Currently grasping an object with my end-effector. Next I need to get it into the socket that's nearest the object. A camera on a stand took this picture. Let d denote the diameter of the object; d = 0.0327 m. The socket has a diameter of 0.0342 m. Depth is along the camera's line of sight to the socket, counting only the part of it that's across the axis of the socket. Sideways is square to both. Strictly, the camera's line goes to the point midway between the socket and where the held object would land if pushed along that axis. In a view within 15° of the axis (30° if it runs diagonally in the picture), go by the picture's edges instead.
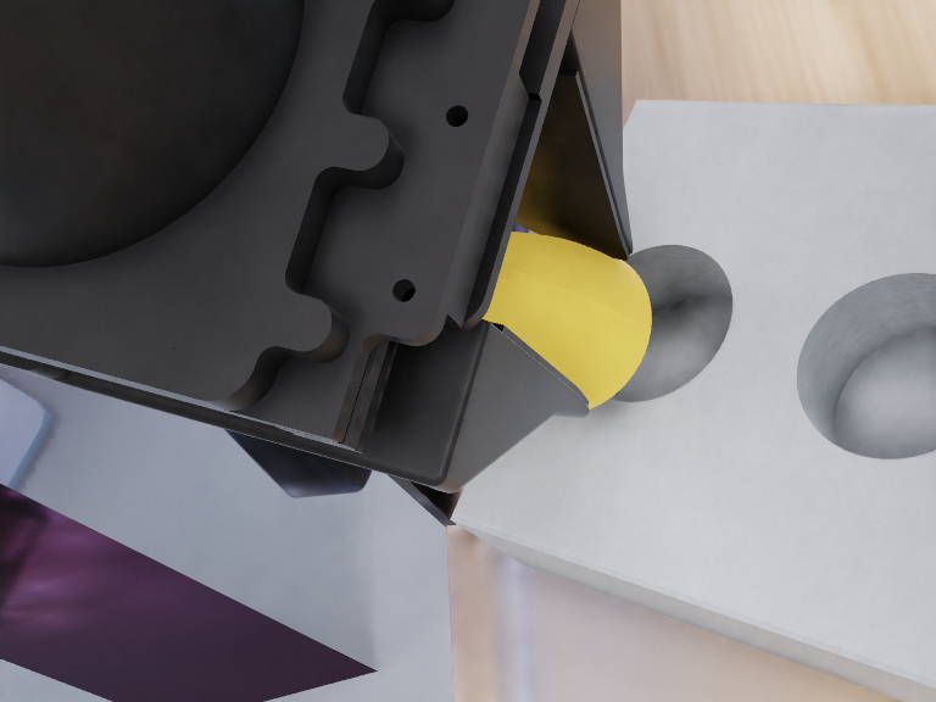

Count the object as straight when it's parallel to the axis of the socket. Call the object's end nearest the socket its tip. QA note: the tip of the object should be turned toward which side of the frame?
Left
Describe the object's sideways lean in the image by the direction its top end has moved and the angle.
Left, 7°
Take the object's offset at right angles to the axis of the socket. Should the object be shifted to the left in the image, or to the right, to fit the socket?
It should be shifted to the right.
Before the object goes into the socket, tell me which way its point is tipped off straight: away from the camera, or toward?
Away
